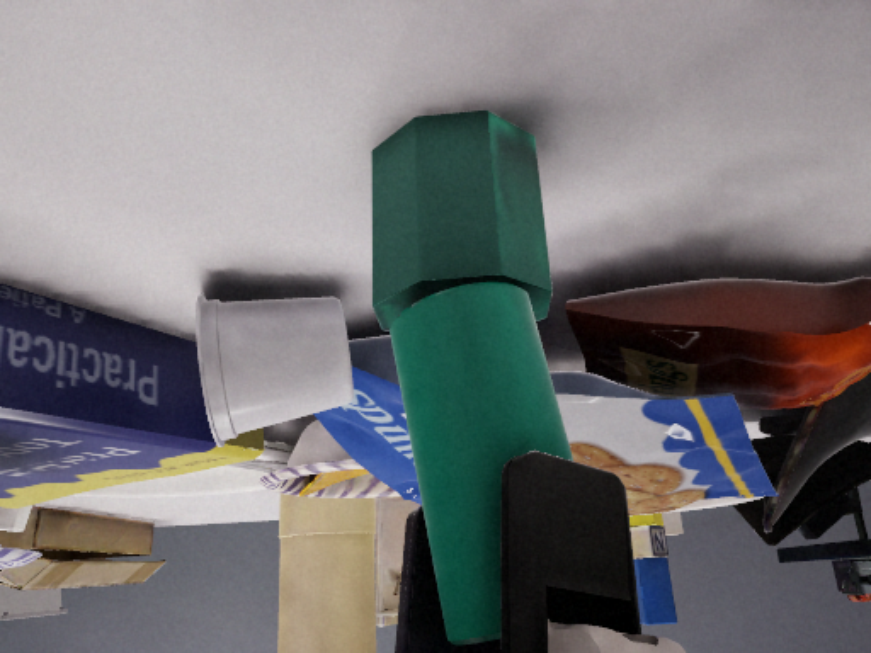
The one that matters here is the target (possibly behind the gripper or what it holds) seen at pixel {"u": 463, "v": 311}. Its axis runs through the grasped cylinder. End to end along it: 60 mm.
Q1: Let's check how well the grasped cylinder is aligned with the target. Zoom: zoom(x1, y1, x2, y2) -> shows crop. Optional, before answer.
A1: zoom(250, 140, 660, 550)
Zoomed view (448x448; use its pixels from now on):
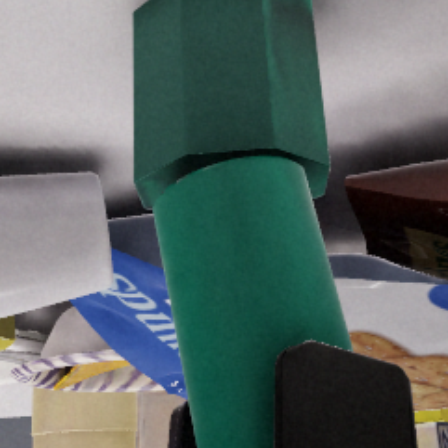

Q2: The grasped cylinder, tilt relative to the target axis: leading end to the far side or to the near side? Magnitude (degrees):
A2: 0°

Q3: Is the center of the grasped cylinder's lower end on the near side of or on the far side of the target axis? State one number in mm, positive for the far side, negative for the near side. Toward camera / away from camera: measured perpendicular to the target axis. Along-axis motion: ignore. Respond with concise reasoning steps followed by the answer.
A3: Leading end at (228, 190), target at (232, 188)
Gap along the axis ≈ 3.3 mm
Pushed straight on, it lands at (226, 173)
Its miss has a component of 14.9 px to the near side
Scale that way ≈ 1.89 px/mm
Offset = 14.9 / 1.89 = 7.9 mm
Answer: -7.9

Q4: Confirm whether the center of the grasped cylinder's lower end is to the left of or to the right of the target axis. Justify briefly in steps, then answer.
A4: Leading end at (228, 190), target at (232, 188)
Gap along the axis ≈ 3.3 mm
Pushed straight on, it lands at (226, 173)
Its miss has a component of 4.9 px left
Scale that way ≈ 5.12 px/mm
Offset = 4.9 / 5.12 = 1.0 mm
Answer: left

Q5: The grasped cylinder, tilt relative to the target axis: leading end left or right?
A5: left

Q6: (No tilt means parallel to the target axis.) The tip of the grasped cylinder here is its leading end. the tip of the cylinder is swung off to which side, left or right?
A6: left

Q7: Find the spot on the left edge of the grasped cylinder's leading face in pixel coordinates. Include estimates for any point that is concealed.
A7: (151, 208)

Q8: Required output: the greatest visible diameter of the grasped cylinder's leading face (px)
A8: 156 px

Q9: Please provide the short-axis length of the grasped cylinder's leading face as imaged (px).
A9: 56 px

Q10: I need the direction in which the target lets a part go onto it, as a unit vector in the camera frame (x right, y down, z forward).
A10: [-0.05, -0.94, 0.34]

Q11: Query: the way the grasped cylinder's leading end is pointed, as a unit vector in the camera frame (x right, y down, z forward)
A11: [-0.23, -0.91, 0.34]

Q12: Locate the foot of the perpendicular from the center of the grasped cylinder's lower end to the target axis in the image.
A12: (233, 203)

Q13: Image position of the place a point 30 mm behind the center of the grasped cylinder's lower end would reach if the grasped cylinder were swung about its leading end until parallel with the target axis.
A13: (238, 349)
